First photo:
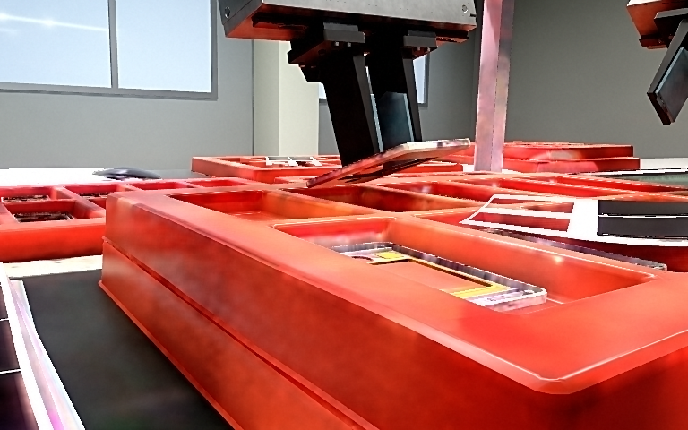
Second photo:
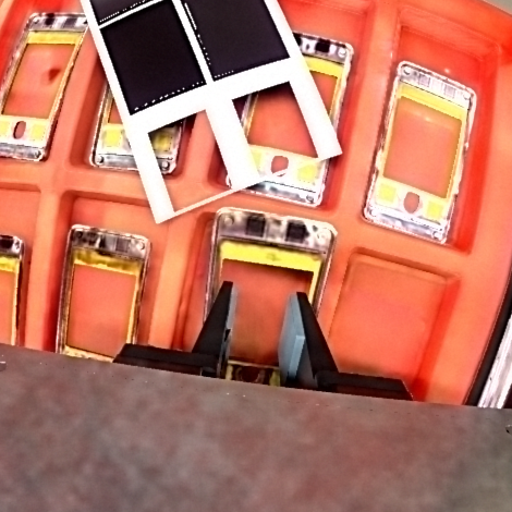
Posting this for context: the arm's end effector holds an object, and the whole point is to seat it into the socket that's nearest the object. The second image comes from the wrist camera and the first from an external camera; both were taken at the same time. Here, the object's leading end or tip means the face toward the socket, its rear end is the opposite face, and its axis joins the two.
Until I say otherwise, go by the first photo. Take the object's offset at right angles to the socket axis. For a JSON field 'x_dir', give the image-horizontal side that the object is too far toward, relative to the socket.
right

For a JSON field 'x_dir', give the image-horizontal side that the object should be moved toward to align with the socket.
left

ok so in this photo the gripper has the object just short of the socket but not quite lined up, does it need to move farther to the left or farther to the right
farther to the left

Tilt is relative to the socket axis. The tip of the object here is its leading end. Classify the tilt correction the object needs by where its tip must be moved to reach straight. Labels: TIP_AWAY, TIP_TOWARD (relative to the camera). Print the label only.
TIP_AWAY

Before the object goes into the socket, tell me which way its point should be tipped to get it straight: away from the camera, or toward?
Away

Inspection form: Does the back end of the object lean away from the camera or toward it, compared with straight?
The back end leans 11° away from the camera.

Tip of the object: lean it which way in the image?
Left

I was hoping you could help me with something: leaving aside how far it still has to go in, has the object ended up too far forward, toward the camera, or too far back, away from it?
forward

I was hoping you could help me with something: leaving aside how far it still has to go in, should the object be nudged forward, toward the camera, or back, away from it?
back
